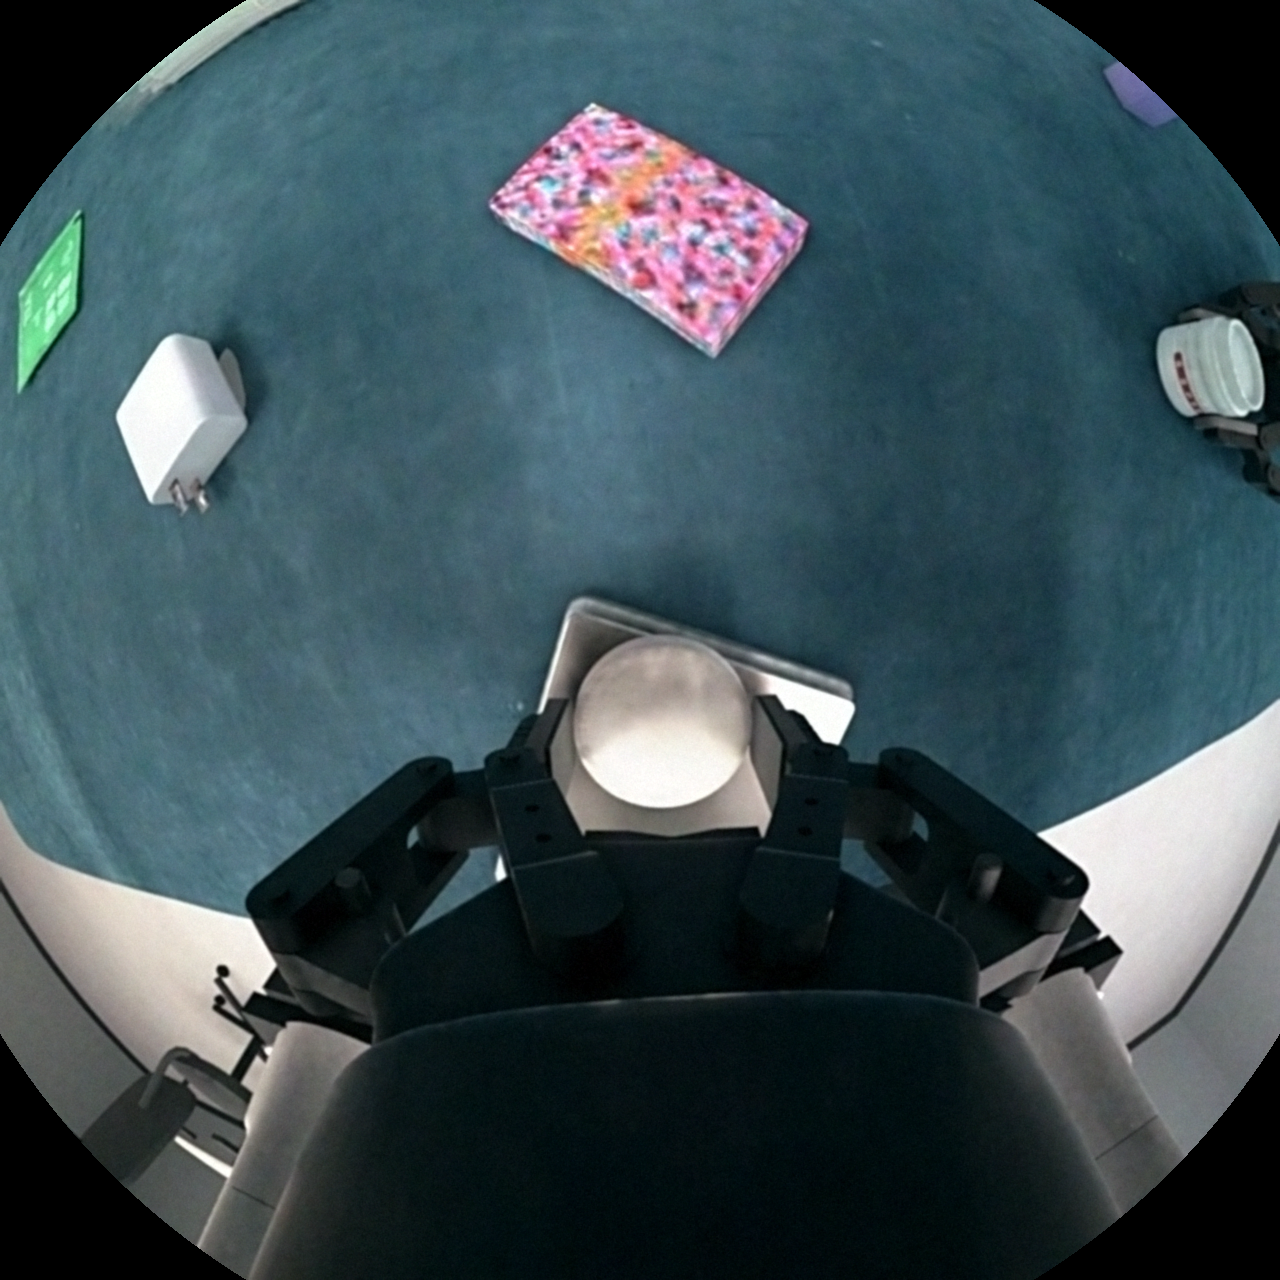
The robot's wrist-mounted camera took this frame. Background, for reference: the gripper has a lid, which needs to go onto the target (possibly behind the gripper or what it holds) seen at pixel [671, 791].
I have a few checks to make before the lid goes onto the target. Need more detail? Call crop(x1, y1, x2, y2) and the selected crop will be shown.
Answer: crop(250, 350, 970, 1070)
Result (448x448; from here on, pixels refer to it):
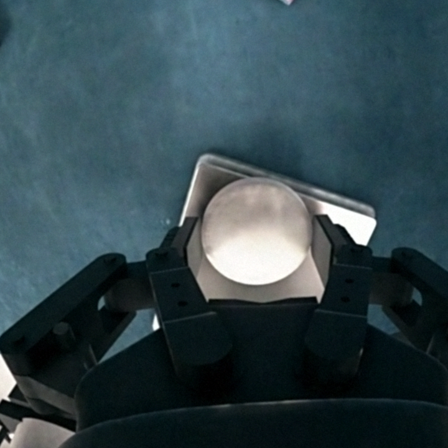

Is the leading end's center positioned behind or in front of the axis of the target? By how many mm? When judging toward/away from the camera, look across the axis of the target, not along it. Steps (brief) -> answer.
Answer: Leading end at (256, 229), target at (262, 274)
Gap along the axis ≈ 1.3 mm
Pushed straight on, it lands at (256, 228)
Its miss has a component of 46.5 px toward the viewer
Scale that way ≈ 1.64 px/mm
Offset = 46.5 / 1.64 = 28.4 mm
So: in front, 28.4 mm

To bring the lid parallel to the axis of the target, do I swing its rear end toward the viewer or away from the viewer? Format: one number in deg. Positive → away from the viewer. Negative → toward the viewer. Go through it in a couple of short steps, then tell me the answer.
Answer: Leading end at (256, 229)
10 mm back along its center line: (257, 237)
If it were straight, that would be at (257, 237)
The difference has a component of 0.4 px toward the viewer
At about 1.85 px/mm, that's 0.4 / 1.85 = 0.2 mm
Its rear end leans asin(0.2 / 10) = 1° that way, so its leading end points away from the viewer
So: 1
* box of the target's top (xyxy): [156, 161, 379, 352]
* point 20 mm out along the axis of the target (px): (263, 295)
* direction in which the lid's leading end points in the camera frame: [0.00, -0.24, 0.97]
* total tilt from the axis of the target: 1°
